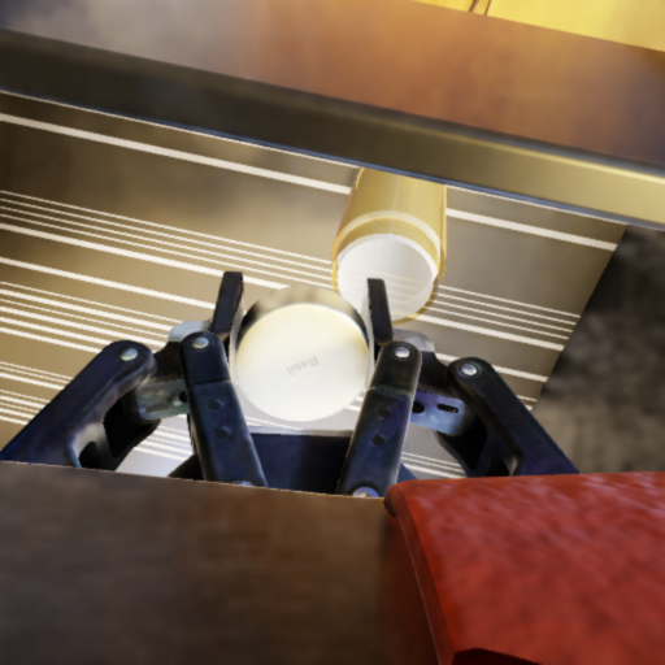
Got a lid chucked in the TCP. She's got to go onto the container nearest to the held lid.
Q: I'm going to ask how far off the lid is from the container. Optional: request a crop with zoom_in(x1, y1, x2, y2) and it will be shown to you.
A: zoom_in(180, 90, 590, 500)
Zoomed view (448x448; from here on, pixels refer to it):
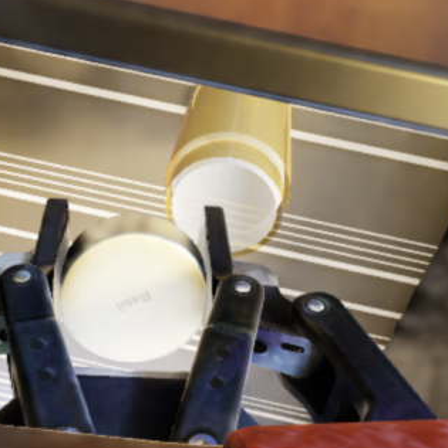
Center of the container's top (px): (226, 192)

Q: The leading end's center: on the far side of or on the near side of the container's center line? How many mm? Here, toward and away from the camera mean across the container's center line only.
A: Far side, 12.7 mm
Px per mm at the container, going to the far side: 2.5
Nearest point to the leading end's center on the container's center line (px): (214, 264)

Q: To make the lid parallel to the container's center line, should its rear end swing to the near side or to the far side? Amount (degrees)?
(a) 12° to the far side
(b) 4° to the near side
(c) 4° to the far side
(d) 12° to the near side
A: a

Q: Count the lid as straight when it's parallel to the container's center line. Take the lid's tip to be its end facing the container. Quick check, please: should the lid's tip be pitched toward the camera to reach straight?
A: Yes
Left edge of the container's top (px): (166, 178)

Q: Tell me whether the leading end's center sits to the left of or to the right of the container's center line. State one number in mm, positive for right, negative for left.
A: -22.6

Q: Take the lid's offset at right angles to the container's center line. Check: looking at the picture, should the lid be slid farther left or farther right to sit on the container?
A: Farther right
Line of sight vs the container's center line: 31°
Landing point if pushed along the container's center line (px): (156, 207)
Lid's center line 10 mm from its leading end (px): (133, 295)

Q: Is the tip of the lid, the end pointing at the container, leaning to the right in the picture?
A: No

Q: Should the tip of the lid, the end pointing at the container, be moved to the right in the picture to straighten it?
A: Yes
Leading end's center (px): (133, 279)
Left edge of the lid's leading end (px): (61, 268)
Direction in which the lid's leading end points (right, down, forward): [-0.05, -0.46, 0.89]
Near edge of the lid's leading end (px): (144, 213)
